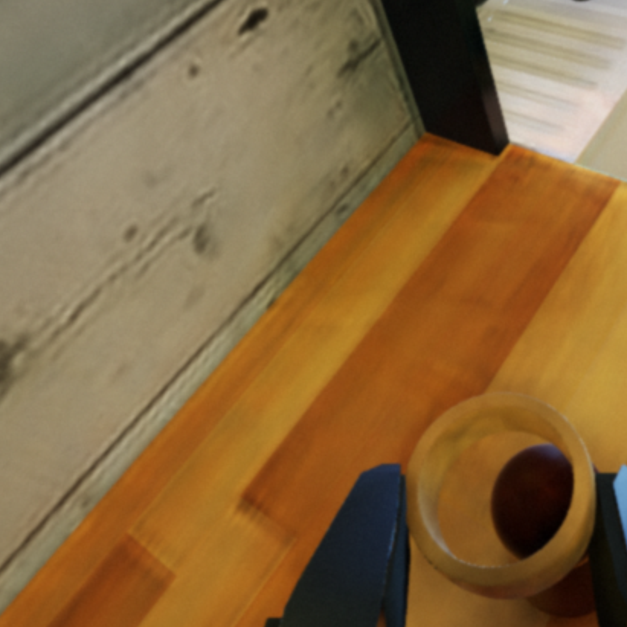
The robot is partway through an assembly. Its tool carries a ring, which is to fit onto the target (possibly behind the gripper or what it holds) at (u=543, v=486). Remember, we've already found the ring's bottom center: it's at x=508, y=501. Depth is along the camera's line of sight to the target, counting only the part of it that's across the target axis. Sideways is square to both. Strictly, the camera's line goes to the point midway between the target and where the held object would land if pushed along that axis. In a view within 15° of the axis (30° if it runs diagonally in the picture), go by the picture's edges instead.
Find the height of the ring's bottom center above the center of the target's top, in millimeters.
3.6 mm
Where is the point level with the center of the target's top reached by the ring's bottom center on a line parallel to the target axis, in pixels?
x=510, y=505
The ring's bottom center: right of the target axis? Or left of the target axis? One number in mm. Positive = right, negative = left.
-8.9
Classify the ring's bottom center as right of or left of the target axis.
Left
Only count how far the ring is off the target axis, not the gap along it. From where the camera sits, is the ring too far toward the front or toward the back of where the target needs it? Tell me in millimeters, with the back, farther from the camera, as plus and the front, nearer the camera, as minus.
-0.8 mm
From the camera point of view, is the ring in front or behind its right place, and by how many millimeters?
In front, 0.8 mm
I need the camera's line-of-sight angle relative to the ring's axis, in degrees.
19°
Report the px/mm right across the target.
4.2
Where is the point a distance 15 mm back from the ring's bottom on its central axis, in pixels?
x=494, y=481
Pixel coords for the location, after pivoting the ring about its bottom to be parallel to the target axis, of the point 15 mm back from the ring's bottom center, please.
x=498, y=482
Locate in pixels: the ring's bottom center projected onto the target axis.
x=541, y=482
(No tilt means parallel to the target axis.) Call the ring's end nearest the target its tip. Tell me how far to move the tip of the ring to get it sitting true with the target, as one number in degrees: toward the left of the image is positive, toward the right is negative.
2°
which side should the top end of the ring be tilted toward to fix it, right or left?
right
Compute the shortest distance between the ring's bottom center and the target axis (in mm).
8.9 mm
